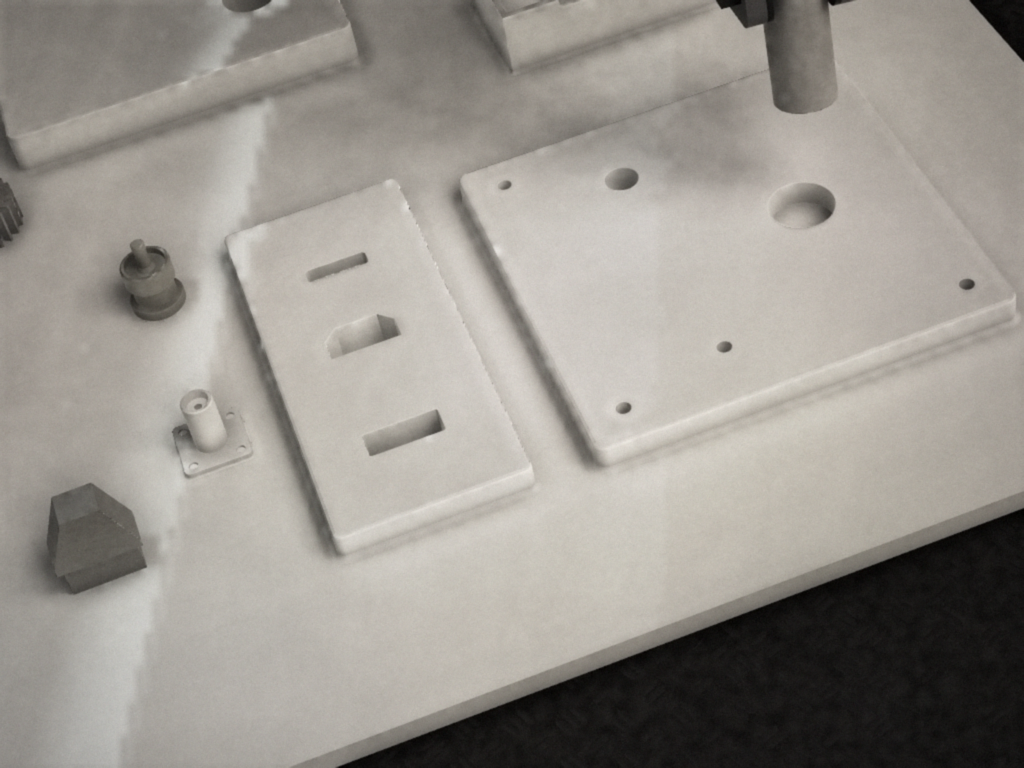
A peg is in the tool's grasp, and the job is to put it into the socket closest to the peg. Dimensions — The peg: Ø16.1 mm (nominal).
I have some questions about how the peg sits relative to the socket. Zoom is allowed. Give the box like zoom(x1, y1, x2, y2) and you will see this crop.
zoom(640, 0, 970, 330)
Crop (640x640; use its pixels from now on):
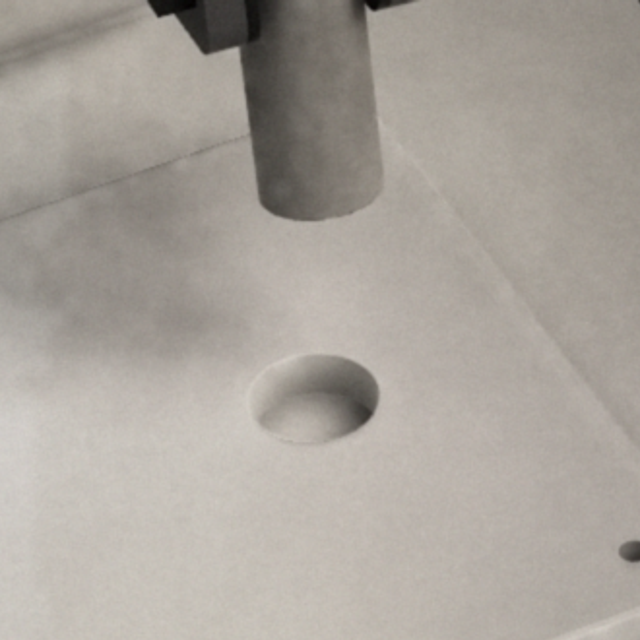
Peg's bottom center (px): (321, 193)
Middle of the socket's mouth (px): (312, 397)
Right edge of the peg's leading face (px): (385, 184)
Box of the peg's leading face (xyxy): [259, 163, 384, 222]
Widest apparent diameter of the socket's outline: 130 px
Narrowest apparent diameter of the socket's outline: 88 px
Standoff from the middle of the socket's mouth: 31 mm
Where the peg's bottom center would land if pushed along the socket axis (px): (333, 369)
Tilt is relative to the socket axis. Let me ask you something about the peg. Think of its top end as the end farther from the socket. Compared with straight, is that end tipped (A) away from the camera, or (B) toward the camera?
A
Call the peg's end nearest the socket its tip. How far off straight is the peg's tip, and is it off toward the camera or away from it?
13°, toward the camera
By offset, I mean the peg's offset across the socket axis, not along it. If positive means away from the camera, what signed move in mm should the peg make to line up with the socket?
-5 mm
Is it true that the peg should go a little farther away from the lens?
No
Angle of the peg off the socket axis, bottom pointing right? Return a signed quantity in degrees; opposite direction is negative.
3
